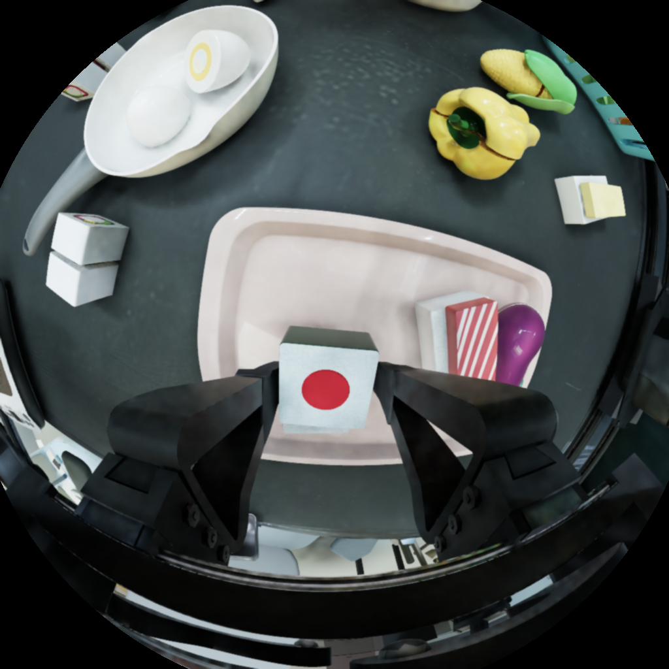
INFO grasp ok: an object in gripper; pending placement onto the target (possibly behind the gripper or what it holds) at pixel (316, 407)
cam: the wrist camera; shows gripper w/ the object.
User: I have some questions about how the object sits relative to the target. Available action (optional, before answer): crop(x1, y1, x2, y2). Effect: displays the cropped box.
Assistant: crop(190, 210, 470, 490)
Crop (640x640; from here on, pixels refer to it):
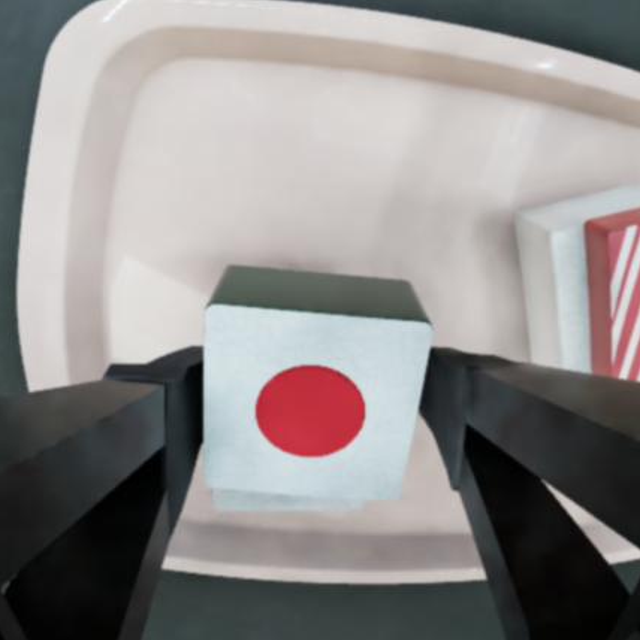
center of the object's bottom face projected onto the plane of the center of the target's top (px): x=309, y=351

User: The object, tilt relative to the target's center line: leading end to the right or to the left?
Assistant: right

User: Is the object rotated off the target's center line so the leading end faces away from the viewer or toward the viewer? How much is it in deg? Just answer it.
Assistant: toward, 1 deg

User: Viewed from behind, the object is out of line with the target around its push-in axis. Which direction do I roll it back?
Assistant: Counterclockwise

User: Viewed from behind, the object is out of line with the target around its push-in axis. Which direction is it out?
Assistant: Clockwise

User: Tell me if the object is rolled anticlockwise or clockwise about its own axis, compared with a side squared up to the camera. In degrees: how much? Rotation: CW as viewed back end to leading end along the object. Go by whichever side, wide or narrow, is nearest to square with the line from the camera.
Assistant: clockwise, 5 deg
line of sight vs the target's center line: 35 deg
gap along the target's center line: 2.8 mm
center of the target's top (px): x=289, y=450

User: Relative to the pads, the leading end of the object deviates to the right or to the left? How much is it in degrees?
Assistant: 0 deg
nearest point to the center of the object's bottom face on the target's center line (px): x=289, y=457
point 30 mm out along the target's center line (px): x=292, y=542
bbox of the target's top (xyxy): [202, 376, 377, 511]
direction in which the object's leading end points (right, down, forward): [-0.03, -0.33, 0.94]

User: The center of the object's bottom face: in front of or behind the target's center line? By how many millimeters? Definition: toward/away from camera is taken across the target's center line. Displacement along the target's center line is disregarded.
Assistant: in front, 24.3 mm
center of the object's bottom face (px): x=310, y=357

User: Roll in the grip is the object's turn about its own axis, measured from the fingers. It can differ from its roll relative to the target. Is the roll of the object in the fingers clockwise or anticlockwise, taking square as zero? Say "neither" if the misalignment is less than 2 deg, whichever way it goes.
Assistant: clockwise
